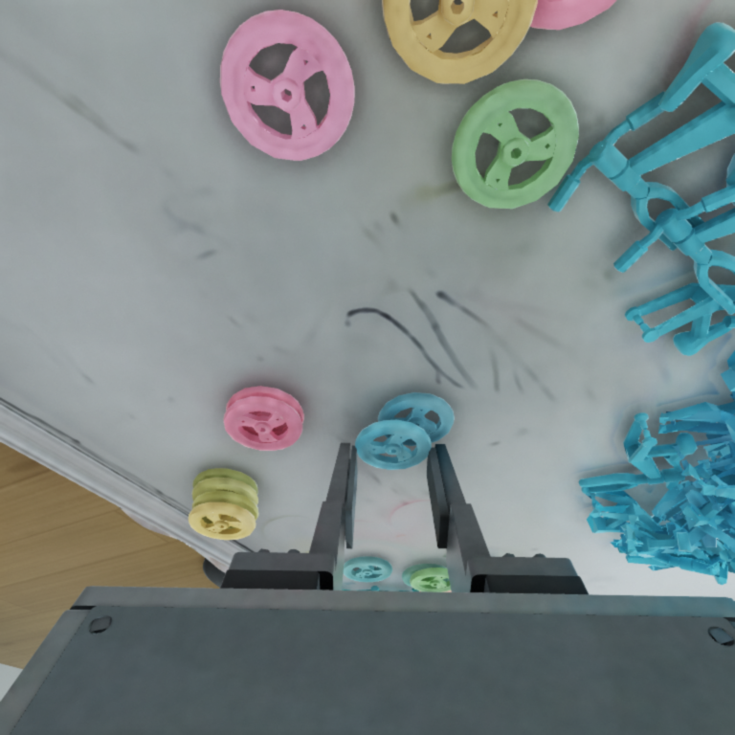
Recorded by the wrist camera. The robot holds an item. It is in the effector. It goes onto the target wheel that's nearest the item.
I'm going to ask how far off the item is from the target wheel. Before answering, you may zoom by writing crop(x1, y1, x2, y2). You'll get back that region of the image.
crop(290, 310, 520, 540)
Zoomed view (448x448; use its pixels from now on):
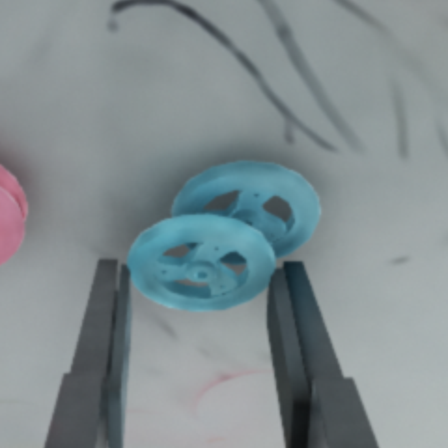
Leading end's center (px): [201, 255]
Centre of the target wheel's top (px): [245, 224]
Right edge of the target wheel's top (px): [320, 220]
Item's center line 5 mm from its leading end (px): [201, 275]
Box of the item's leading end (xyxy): [128, 210, 272, 295]
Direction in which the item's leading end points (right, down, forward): [0.03, -0.71, 0.70]
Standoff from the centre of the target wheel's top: 2 mm
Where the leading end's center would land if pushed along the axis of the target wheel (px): [200, 247]
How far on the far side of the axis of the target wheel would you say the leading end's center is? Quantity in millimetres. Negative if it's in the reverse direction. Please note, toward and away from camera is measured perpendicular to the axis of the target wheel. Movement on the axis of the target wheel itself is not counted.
7
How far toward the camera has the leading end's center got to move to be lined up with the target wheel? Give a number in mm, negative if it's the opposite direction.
7
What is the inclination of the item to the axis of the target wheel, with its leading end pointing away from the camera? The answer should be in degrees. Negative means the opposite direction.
-1
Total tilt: 2 degrees
